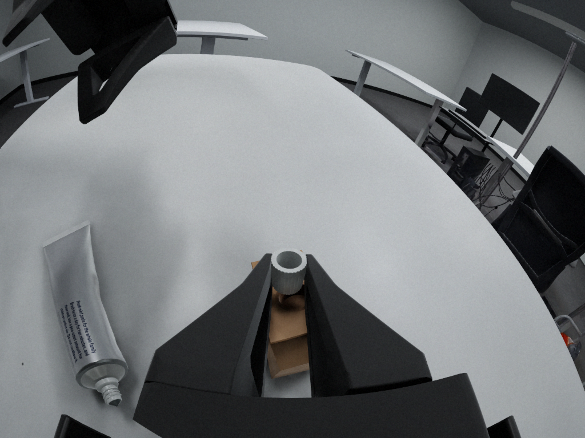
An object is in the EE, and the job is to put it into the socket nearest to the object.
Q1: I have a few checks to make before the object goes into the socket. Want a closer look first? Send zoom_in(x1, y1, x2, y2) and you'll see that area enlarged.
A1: zoom_in(250, 230, 350, 330)
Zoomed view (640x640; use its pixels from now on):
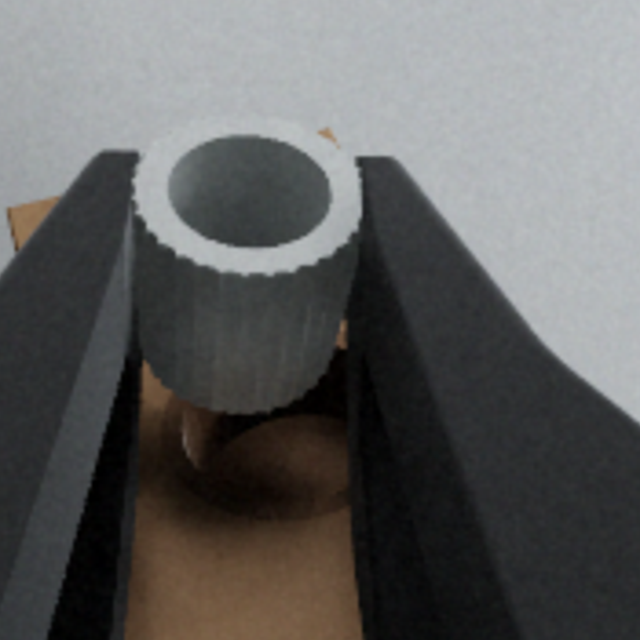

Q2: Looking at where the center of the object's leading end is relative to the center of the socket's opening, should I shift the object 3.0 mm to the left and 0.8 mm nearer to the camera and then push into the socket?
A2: Not yet. That move goes the wrong way. Swing the object's tail end 9.8° to the left and 2.5° further from the camera, pivoting on its leading end. Shift the object 3.0 mm to the right and 0.8 mm nearer to the camera. Then push it straight in.

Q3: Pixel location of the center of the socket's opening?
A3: (288, 418)

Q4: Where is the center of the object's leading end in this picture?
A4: (235, 345)

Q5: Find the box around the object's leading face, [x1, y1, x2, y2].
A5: [138, 275, 332, 421]

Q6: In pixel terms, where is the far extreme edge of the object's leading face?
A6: (225, 275)

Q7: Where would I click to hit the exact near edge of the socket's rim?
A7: (303, 502)

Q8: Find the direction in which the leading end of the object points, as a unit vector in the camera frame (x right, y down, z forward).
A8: [-0.07, 0.82, 0.57]

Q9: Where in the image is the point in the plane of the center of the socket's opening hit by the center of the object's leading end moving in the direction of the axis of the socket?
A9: (248, 417)
